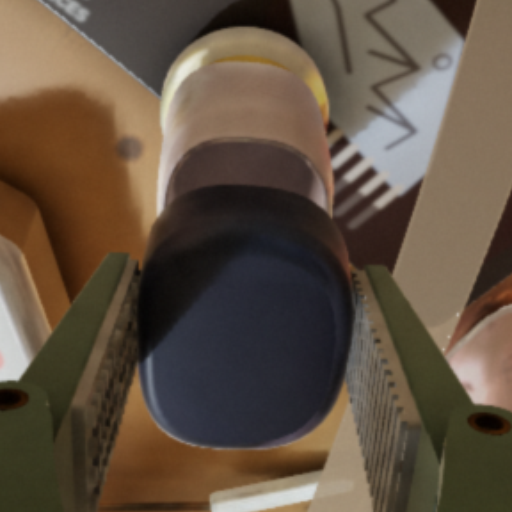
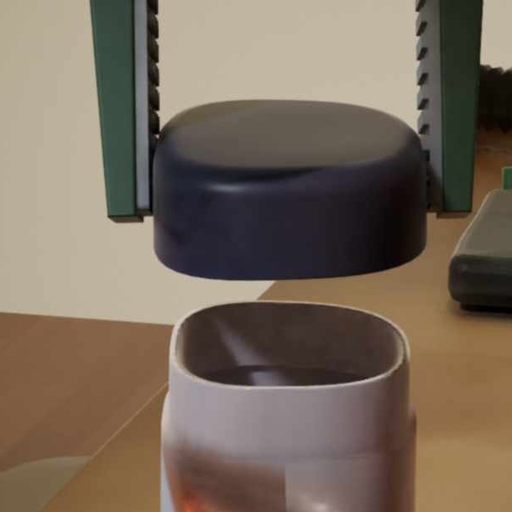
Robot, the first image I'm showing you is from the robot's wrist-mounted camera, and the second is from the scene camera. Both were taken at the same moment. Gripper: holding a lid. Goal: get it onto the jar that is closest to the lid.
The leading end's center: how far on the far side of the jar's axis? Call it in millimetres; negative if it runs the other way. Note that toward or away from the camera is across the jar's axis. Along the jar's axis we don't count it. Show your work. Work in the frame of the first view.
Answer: The first view: leading end at (244, 304), jar at (245, 239)
The second view: leading end at (290, 234), jar at (290, 341)
Let g be the gap along the axis, d the offset away from the first view's camera, and s the offset to the right in the first view
s ≈ -0.3 mm
In the first view it looks 14.3 mm out along the axis: 0.55 g + 0.84 d = 14.3
In the second view it looks 17.9 mm out along the axis: 0.96 g - 0.27 d + 0.02 s = 17.9
Solving: g = 19.8 mm, d = 4.1 mm
Answer: 4.1

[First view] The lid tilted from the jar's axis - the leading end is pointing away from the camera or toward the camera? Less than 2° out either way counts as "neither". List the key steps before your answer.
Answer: If it were straight, the lid would be seen about 37° from end-on
It's seen about 38° from end-on
Its rear end leans 38 - 37 = 1° away from the camera, so its leading end points toward the camera
Answer: neither

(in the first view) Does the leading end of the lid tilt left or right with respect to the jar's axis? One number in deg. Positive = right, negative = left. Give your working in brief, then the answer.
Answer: Leading end at (244, 304)
10 mm back along its center line: (244, 333)
If it were straight, that would be at (245, 333)
The difference has a component of 0.4 px left
At about 4.75 px/mm, that's 0.4 / 4.75 = 0.1 mm
Its rear end leans asin(0.1 / 10) = 1° that way, so its leading end points right
Answer: 1
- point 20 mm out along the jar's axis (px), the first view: (246, 289)
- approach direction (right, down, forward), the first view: [0.06, -0.62, 0.78]
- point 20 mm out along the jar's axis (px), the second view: (291, 227)
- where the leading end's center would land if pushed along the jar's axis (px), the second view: (289, 348)
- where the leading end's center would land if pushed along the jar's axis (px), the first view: (244, 254)

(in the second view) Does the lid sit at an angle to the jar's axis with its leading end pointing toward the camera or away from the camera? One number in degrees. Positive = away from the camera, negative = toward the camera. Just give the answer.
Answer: 0

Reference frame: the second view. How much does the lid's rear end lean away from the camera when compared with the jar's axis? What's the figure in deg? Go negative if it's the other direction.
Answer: 0
